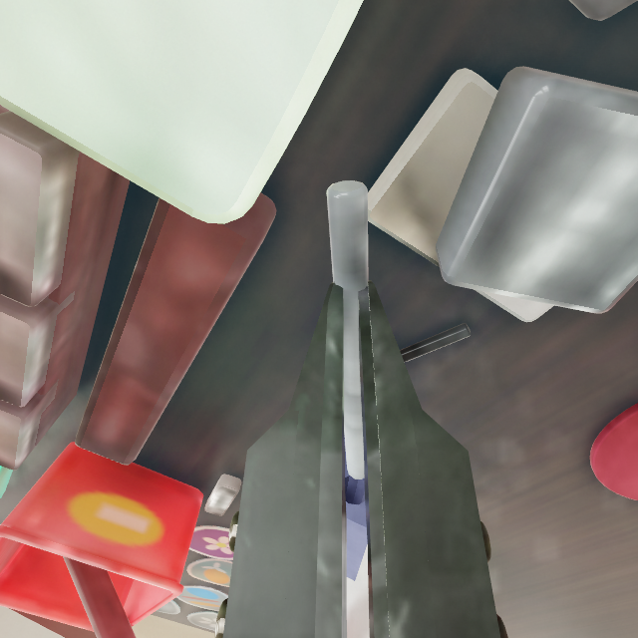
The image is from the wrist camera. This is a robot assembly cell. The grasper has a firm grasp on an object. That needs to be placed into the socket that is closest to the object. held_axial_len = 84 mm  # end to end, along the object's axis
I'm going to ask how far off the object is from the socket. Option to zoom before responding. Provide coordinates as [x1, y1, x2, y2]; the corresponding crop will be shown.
[280, 380, 400, 500]
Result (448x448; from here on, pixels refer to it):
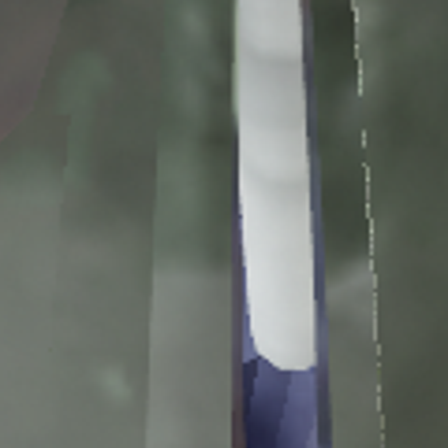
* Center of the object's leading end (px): [293, 336]
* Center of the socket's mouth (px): [276, 408]
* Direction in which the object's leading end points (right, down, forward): [0.09, 0.78, 0.62]
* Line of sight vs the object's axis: 30°
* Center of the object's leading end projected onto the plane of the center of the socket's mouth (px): [280, 389]
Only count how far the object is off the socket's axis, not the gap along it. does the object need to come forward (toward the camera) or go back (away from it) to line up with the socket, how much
forward, 2 mm
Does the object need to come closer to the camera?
Yes.
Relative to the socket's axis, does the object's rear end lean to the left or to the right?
Left
